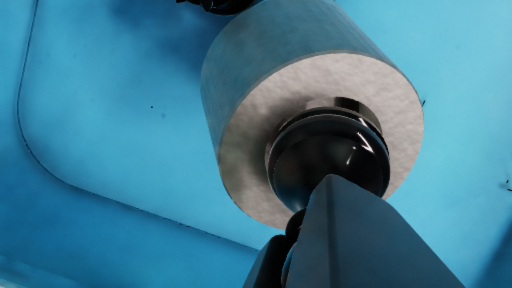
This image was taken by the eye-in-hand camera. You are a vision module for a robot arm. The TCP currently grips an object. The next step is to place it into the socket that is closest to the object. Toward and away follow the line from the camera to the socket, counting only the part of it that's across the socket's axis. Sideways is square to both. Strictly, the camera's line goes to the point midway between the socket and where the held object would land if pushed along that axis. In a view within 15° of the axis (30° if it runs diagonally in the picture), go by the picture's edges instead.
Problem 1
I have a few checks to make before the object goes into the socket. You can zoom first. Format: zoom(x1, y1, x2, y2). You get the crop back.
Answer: zoom(240, 10, 480, 250)
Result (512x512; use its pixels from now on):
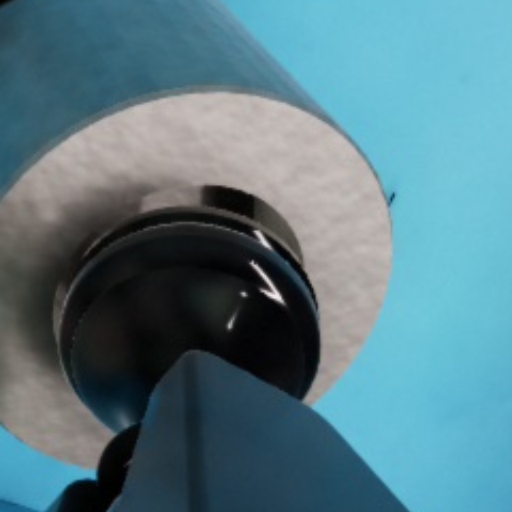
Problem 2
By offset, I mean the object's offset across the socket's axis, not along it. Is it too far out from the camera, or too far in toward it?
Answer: Too far in toward the camera, 2 mm.
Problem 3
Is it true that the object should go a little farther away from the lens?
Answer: Yes
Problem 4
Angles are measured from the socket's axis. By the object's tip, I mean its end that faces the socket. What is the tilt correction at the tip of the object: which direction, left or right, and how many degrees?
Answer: Left, 18°
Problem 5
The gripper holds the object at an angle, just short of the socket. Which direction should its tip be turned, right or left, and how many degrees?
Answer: Left, 18 degrees
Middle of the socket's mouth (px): (180, 300)
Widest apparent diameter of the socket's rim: 262 px
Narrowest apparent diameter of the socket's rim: 206 px
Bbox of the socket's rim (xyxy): [53, 184, 304, 405]
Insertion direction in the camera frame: [-0.20, -0.53, 0.83]
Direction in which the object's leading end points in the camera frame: [0.14, -0.54, 0.83]
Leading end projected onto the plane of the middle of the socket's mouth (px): (176, 285)
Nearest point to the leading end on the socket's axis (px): (193, 324)
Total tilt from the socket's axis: 20°
